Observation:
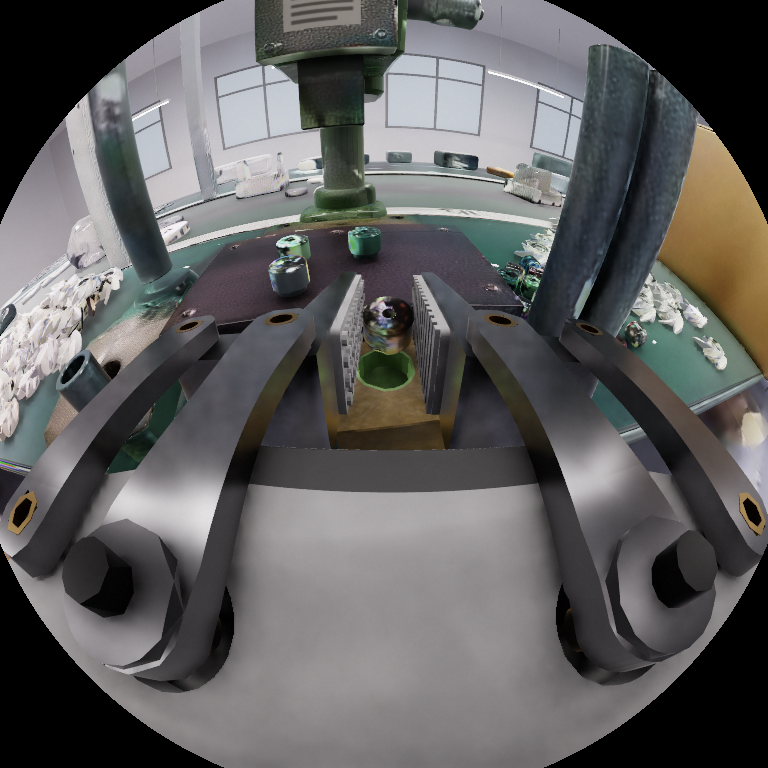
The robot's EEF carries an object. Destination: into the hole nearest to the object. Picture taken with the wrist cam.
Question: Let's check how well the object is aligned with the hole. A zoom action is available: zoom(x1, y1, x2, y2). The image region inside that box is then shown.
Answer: zoom(310, 280, 450, 420)
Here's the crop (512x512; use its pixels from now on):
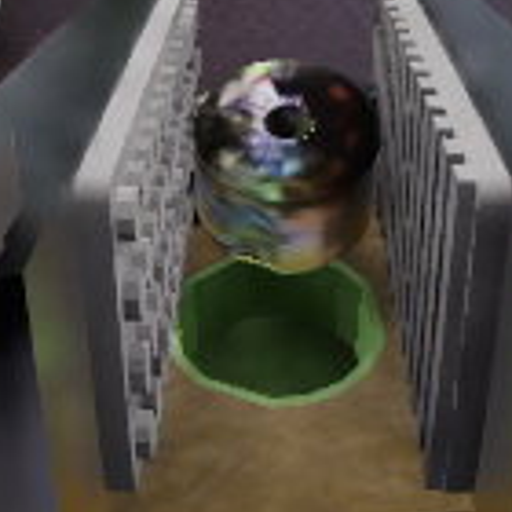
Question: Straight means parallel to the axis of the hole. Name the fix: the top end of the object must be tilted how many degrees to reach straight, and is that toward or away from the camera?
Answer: 12 degrees away from the camera
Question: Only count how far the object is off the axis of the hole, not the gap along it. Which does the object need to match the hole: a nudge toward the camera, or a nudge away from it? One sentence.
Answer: It needs a nudge toward the camera.
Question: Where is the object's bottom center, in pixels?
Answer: [285, 224]
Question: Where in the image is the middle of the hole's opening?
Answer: [275, 320]
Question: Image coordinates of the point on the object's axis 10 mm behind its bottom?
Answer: [286, 165]
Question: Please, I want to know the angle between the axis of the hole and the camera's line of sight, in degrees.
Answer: 43°
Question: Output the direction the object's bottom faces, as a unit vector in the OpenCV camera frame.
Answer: [0.00, 0.47, 0.88]
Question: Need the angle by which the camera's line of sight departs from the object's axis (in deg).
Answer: 37°
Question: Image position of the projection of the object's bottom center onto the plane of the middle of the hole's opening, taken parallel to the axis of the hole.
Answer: [285, 252]
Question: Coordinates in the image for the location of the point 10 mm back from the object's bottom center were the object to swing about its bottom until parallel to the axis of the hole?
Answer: [286, 151]
